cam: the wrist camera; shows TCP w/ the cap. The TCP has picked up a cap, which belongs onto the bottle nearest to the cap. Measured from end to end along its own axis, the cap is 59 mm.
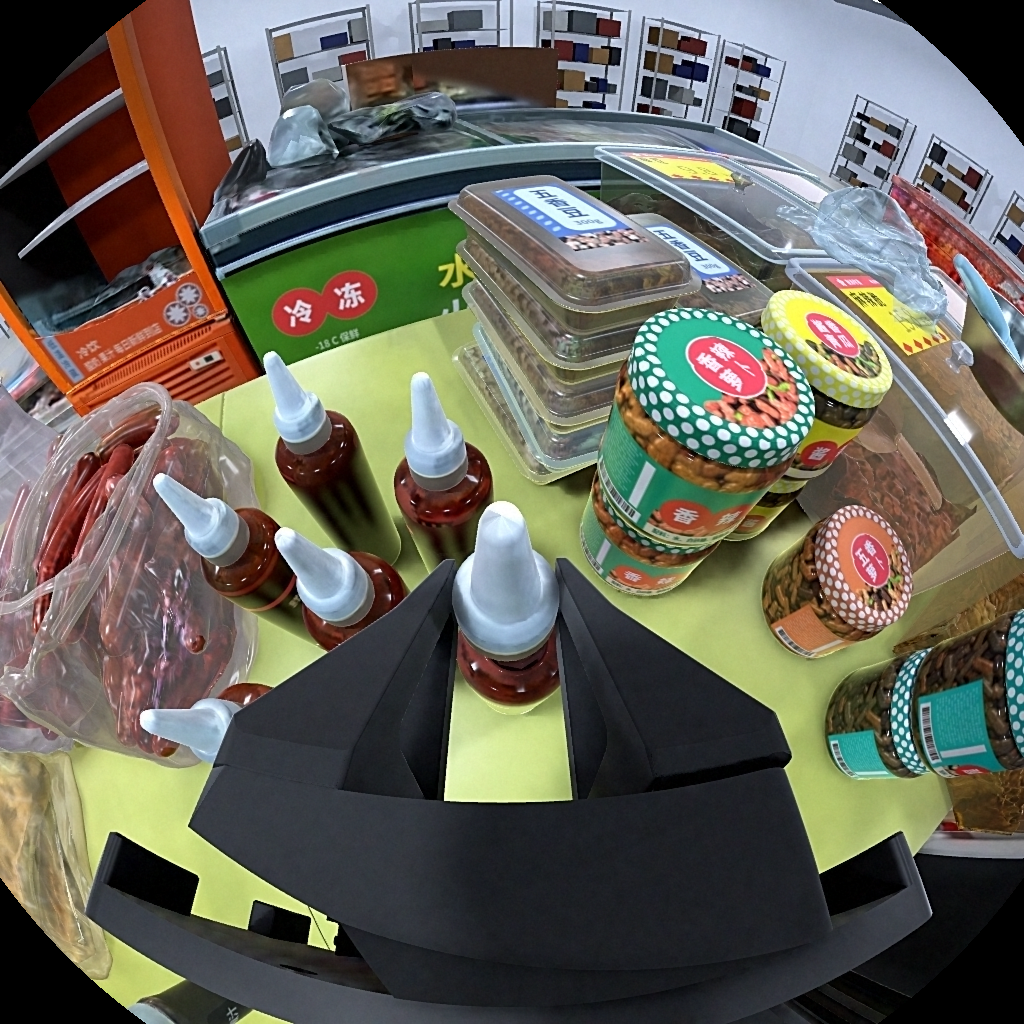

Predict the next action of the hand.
Shift the cap 3 mm right and 2 mm up in the image. Then guide it straight on.
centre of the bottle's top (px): (516, 630)
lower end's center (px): (506, 614)
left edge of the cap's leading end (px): (458, 613)
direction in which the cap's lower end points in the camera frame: [0.00, 0.49, 0.87]
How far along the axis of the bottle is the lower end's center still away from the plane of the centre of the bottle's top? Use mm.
Can't tell exactly from nearly end-on: probably 20 to 36 mm. A side view would settle it.
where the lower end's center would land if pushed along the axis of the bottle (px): (507, 635)
